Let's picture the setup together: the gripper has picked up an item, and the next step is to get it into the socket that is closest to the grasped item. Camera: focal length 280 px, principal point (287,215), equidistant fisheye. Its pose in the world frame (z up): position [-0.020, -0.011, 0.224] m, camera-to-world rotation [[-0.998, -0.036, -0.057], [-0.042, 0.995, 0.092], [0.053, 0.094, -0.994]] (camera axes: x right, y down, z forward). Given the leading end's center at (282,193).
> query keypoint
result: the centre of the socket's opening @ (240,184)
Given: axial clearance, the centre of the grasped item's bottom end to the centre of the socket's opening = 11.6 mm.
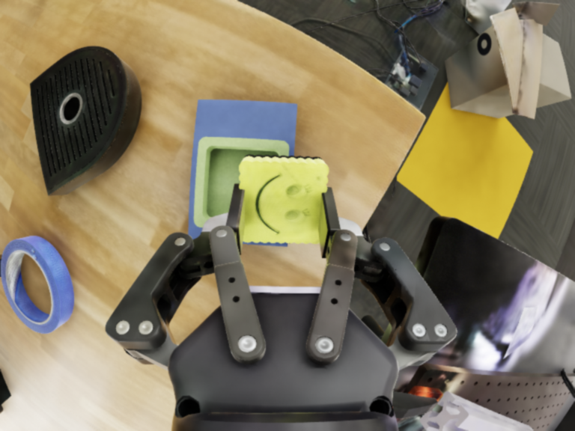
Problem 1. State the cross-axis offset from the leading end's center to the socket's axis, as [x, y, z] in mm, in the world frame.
[28.8, -5.4, 0.0]
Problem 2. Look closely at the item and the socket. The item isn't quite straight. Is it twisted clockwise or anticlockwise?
anticlockwise
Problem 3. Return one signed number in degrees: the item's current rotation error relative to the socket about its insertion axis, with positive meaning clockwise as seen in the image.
-2
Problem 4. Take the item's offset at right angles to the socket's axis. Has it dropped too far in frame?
Yes
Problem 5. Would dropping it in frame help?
No
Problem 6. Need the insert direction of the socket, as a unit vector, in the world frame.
[0.00, 0.00, -1.00]
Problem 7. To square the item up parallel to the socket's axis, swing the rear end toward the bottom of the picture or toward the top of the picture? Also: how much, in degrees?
Up, 17°
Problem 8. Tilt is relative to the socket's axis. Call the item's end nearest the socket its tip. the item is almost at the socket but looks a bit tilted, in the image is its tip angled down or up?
its tip is angled up.
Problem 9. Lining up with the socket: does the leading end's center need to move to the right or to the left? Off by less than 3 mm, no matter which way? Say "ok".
Left
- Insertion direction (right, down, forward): [-0.05, -0.09, 0.99]
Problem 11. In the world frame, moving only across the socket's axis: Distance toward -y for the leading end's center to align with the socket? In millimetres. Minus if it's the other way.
5.4
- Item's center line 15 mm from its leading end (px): (282,201)
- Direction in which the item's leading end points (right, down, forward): [-0.03, -0.37, 0.93]
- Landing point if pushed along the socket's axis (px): (281,193)
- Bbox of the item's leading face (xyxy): [242, 154, 323, 230]
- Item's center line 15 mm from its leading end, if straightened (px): (283,194)
